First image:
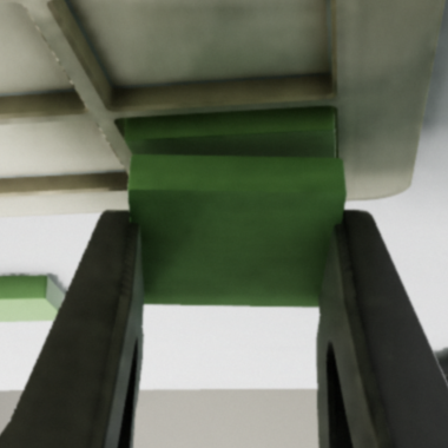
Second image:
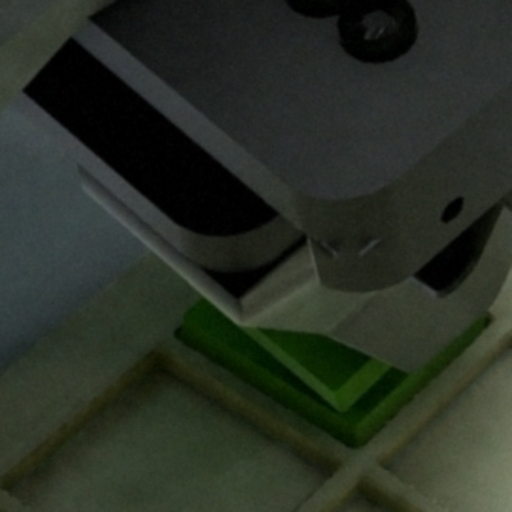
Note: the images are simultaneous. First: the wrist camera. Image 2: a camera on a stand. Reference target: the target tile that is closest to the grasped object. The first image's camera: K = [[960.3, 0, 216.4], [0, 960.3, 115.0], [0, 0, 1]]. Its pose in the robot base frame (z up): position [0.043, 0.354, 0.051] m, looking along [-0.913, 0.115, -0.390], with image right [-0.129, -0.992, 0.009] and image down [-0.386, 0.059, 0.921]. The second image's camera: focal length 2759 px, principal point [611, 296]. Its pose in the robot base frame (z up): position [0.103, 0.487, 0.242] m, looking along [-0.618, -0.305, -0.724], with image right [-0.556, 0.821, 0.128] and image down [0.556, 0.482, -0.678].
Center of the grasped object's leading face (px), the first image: [233, 218]
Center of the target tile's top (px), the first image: [239, 170]
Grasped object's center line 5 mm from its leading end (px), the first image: [234, 251]
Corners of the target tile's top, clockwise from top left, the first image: [121, 140], [336, 128], [338, 196], [160, 204]
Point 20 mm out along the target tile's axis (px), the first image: [242, 326]
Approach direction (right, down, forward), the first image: [-0.01, -0.92, 0.39]
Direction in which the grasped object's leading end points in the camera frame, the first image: [0.01, -0.74, 0.67]
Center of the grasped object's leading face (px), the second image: [344, 273]
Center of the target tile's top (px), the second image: [336, 307]
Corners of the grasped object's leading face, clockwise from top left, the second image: [188, 284], [345, 138], [501, 261], [342, 415]
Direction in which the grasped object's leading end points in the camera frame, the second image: [0.08, 0.47, 0.88]
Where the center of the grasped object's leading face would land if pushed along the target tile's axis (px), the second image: [340, 311]
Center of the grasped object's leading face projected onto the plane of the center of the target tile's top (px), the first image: [233, 170]
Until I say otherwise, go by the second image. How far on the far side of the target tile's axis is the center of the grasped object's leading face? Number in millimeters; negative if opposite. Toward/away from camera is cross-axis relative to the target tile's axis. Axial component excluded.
-0.5
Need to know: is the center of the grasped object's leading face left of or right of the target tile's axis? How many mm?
Right, 0.5 mm
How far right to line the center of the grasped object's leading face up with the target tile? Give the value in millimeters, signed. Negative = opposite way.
-0.5
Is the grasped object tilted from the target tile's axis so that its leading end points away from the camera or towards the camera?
Away
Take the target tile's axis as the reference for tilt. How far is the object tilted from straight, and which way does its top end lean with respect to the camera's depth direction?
15 degrees, top end toward the camera
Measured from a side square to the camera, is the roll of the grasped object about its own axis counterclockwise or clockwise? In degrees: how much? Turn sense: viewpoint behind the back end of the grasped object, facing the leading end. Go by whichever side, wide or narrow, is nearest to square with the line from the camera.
Counterclockwise, 28°
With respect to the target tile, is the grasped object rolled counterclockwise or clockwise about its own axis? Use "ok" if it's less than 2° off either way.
Clockwise
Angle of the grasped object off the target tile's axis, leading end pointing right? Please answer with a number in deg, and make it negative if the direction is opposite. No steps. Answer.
12
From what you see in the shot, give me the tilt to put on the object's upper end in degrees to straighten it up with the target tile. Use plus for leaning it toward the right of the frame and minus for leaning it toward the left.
12°
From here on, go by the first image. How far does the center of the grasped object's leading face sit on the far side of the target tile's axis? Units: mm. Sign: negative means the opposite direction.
-0.1
